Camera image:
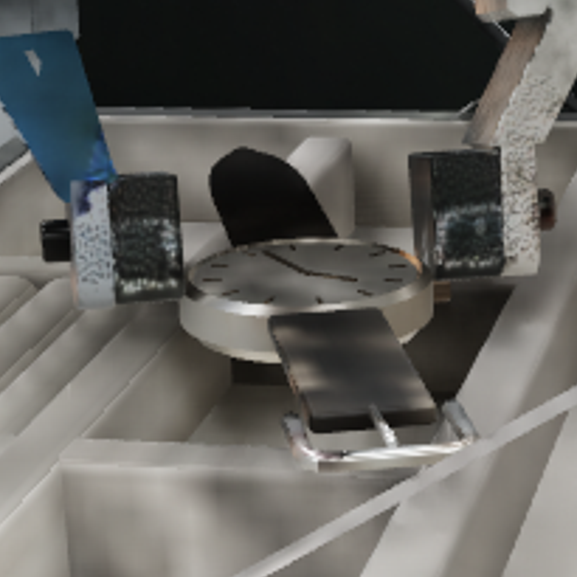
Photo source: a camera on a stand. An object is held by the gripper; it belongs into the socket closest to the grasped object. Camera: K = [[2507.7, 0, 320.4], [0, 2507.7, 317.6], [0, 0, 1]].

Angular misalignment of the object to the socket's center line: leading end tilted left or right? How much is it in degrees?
left, 0.7°
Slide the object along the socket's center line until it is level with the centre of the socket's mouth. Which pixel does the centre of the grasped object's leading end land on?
(308, 346)
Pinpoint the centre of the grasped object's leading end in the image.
(307, 326)
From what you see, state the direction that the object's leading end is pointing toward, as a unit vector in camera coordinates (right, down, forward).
[0.03, 0.95, 0.31]
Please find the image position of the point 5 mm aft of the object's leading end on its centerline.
(305, 291)
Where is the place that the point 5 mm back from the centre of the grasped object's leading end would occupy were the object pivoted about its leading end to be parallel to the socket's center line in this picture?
(305, 291)
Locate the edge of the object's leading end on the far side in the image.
(305, 290)
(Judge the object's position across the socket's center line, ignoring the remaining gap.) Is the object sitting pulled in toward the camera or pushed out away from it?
Pushed out away from the camera, 3.5 mm.
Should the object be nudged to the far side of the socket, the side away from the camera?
No
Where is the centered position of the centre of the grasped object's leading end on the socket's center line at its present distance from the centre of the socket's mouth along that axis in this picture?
(313, 334)
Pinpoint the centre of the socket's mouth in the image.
(314, 354)
